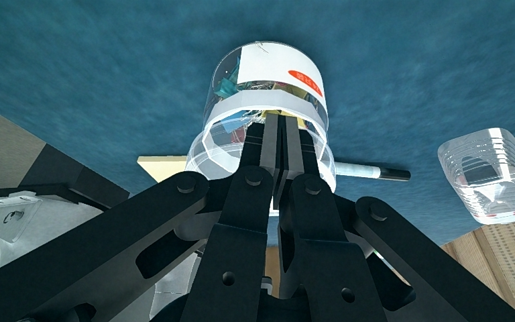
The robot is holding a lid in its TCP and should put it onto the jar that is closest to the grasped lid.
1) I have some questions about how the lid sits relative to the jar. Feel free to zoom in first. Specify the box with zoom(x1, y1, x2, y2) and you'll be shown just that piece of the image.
zoom(150, 20, 390, 260)
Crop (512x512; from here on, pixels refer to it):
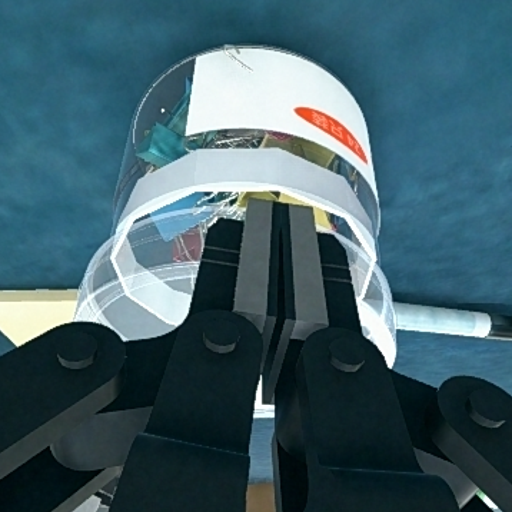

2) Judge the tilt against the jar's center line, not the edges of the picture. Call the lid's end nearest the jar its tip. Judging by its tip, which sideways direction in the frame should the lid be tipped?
Left

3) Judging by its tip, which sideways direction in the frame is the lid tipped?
Right

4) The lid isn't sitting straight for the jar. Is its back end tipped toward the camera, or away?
Toward

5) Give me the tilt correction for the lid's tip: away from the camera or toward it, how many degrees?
Toward the camera, 2°

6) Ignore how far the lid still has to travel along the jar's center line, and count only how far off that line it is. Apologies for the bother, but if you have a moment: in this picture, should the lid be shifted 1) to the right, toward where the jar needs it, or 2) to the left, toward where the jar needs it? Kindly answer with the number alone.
1

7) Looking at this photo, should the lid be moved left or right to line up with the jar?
It should be moved right.

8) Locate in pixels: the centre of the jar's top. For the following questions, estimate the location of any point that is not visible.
(241, 278)

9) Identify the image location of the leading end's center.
(235, 311)

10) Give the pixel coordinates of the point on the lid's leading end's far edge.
(233, 375)

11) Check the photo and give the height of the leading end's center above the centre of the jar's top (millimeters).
14

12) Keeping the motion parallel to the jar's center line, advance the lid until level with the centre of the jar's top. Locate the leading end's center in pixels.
(237, 277)

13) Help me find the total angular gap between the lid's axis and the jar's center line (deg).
3
